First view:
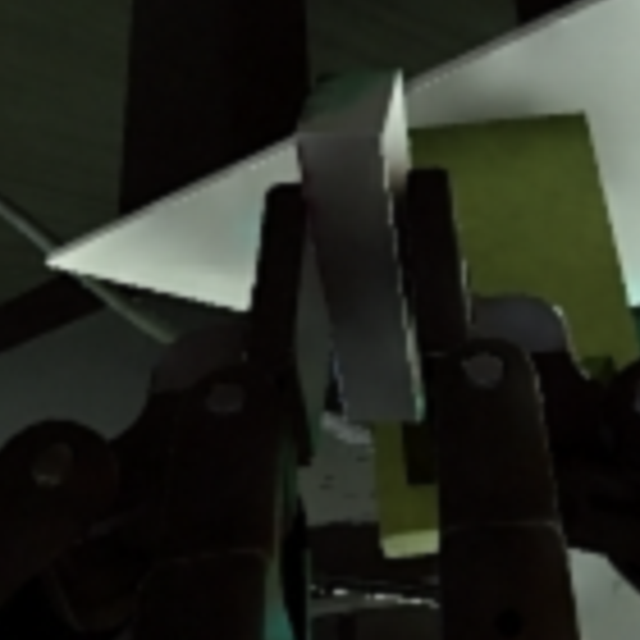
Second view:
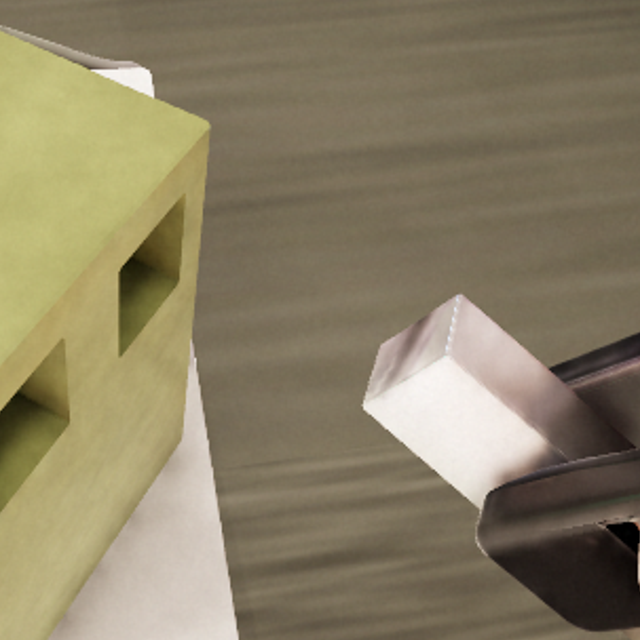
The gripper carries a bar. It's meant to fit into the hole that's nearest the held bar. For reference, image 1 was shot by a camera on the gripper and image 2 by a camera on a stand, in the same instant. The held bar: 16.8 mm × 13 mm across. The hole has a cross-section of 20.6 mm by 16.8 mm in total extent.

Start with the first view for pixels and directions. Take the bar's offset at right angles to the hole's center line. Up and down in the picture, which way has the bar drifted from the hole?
Up

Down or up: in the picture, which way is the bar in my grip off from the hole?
up

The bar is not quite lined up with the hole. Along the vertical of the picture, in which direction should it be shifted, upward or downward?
Downward

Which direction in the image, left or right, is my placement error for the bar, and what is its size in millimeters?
Left, 10.0 mm

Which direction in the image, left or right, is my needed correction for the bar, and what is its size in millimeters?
Right, 10.0 mm

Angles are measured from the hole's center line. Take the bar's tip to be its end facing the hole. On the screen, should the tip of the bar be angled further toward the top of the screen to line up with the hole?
Yes

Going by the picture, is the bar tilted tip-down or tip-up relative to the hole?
tip-down

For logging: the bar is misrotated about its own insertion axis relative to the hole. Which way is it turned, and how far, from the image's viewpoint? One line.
clockwise 12 degrees

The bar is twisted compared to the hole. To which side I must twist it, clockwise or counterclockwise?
Counterclockwise

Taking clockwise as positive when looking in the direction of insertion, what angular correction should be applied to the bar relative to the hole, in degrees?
-12°

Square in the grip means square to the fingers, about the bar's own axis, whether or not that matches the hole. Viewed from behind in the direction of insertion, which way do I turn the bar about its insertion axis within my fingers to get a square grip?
Anticlockwise

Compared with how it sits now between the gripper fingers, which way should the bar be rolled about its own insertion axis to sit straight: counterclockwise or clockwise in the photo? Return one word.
counterclockwise

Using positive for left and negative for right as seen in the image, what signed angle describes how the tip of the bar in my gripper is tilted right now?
-5°
